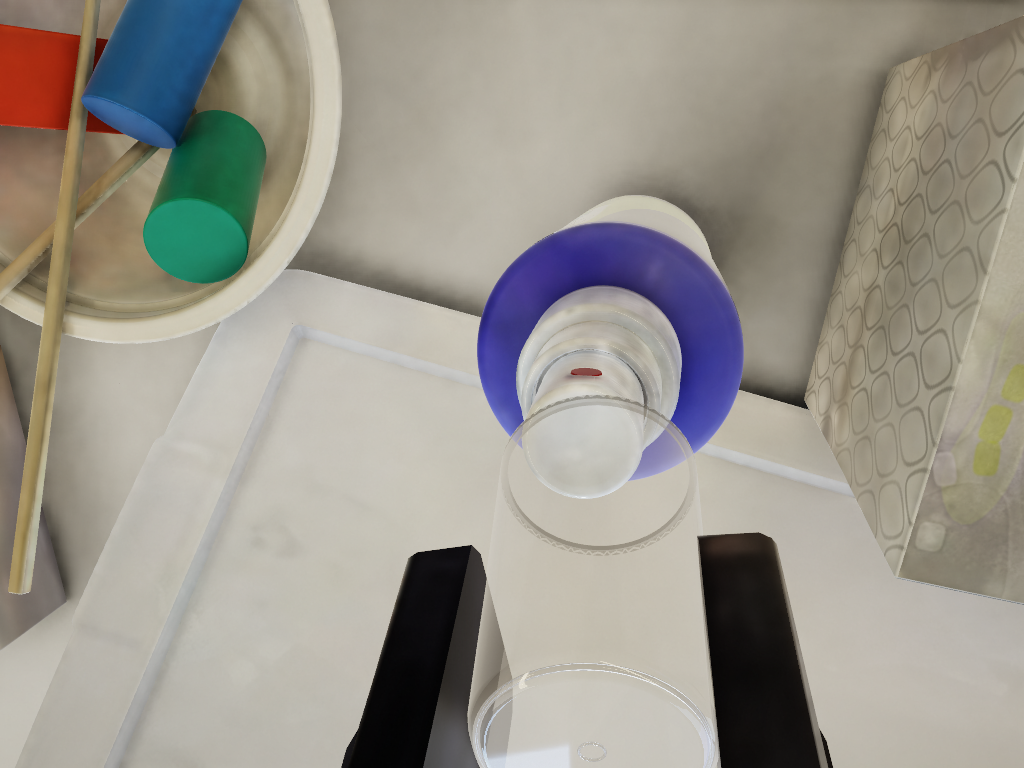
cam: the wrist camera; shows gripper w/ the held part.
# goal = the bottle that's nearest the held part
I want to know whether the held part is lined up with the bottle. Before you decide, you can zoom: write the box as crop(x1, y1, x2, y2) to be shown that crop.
crop(350, 148, 970, 768)
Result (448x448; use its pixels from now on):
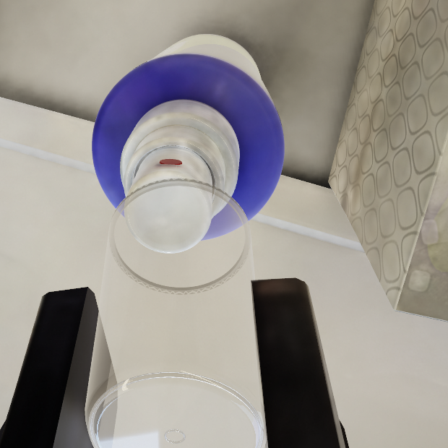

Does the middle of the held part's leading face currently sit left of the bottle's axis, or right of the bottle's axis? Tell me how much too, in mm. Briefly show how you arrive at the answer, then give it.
Leading end at [178, 238], bottle at [166, 213]
Gap along the axis ≈ 11.9 mm
Pushed straight on, it lands at [184, 215]
Its miss has a component of 17.1 px right
Scale that way ≈ 5.54 px/mm
Offset = 17.1 / 5.54 = 3.1 mm
Answer: right, 3.1 mm

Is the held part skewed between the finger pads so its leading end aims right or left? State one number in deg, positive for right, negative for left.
-1

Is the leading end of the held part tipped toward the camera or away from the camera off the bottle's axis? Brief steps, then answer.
If it were straight, the held part would be seen about 21° from end-on
It's seen about 37° from end-on
Its rear end leans 37 - 21 = 16° away from the camera, so its leading end points toward the camera
Answer: toward

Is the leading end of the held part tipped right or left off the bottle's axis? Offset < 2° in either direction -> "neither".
left

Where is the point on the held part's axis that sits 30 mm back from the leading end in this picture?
[175, 387]

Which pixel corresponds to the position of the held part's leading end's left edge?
[109, 224]

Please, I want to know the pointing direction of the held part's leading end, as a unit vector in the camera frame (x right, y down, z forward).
[0.10, -0.52, 0.85]

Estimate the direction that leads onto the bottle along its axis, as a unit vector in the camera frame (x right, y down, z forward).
[0.17, -0.24, 0.95]

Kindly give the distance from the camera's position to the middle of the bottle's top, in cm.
11.5 cm

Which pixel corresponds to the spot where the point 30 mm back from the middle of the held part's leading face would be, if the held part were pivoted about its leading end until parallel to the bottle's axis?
[158, 325]
